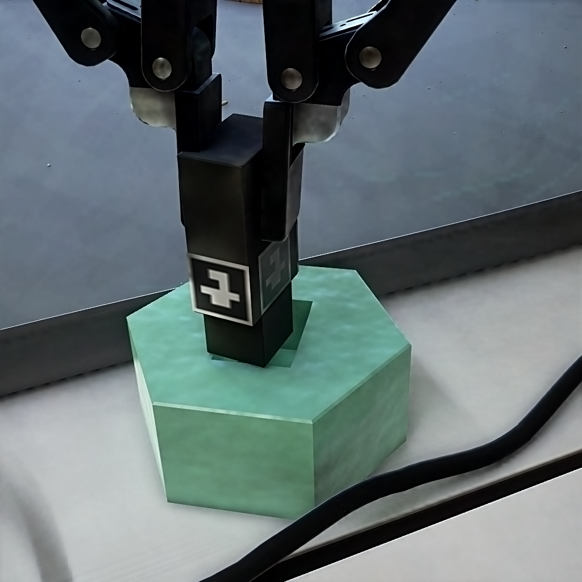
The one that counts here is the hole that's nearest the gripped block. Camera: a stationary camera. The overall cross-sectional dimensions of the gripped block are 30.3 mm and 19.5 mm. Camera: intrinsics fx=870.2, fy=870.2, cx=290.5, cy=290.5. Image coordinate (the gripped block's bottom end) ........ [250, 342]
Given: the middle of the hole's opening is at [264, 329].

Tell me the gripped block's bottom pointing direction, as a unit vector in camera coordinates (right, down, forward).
[0.03, 0.83, 0.56]

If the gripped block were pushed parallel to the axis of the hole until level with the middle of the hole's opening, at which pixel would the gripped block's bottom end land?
[250, 343]

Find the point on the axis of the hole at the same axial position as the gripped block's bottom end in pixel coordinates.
[264, 327]

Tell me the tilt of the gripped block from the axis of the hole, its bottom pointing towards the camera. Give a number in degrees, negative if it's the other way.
0

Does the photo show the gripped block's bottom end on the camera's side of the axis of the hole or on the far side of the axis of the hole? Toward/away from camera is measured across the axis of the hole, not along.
Camera's side

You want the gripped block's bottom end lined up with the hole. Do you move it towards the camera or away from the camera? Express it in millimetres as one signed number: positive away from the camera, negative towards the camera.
7.0

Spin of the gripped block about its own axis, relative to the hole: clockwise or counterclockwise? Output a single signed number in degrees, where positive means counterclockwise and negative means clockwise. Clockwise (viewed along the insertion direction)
-14

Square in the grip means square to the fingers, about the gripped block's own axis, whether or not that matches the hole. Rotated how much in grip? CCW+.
-14°

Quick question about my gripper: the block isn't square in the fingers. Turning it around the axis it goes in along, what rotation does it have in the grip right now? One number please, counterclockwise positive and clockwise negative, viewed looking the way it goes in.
-14°

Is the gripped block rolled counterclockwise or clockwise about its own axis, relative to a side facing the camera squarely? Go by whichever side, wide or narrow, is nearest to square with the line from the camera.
Clockwise

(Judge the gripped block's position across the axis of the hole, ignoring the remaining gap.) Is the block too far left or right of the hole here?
left

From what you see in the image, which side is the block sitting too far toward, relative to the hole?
The left
